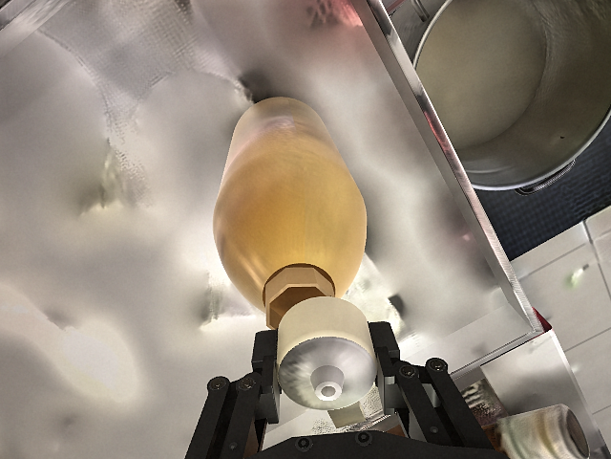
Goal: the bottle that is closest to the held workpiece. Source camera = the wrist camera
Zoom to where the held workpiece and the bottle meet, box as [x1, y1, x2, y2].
[220, 260, 400, 440]
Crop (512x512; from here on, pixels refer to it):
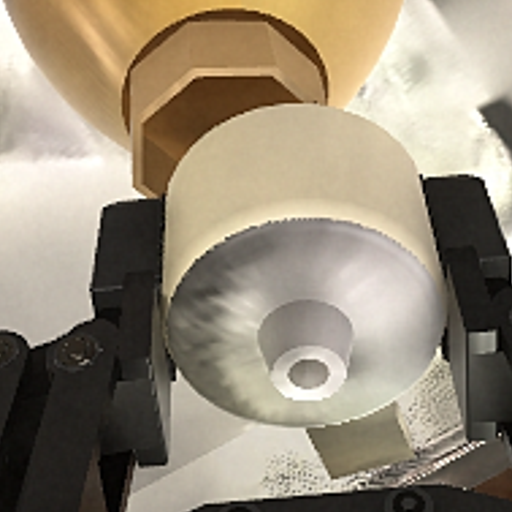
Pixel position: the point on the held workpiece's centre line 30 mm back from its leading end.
(307, 367)
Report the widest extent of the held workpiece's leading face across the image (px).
259 px
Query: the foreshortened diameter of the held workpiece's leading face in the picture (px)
208 px
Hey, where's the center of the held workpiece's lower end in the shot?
(294, 207)
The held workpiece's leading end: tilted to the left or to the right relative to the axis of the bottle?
right
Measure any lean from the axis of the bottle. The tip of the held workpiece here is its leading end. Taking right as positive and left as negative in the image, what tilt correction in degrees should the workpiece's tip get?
-5°
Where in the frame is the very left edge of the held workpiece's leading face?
(167, 223)
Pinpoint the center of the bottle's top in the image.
(231, 151)
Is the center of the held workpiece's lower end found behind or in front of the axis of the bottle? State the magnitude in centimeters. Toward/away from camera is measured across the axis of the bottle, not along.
behind, 0.36 cm
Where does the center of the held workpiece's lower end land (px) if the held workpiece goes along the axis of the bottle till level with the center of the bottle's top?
(285, 161)
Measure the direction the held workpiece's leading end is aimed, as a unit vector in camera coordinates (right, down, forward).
[-0.01, -0.43, 0.90]
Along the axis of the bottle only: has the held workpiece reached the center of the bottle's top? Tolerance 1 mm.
no
